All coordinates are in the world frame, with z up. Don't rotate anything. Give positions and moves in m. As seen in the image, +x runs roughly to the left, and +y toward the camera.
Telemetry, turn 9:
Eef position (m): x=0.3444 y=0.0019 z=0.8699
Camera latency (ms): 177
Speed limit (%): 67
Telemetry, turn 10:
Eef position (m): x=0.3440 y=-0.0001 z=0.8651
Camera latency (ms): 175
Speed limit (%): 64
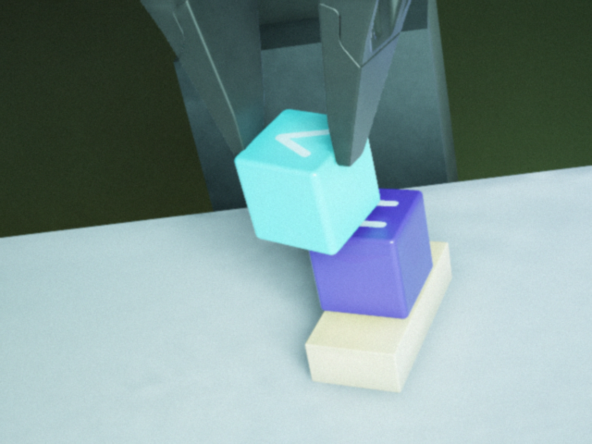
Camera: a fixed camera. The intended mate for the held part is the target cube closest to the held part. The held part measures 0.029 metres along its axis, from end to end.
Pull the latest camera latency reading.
175 ms
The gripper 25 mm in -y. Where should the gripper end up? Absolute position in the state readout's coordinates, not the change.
x=0.3440 y=-0.0251 z=0.8651
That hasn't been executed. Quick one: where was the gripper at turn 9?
x=0.3444 y=0.0019 z=0.8699
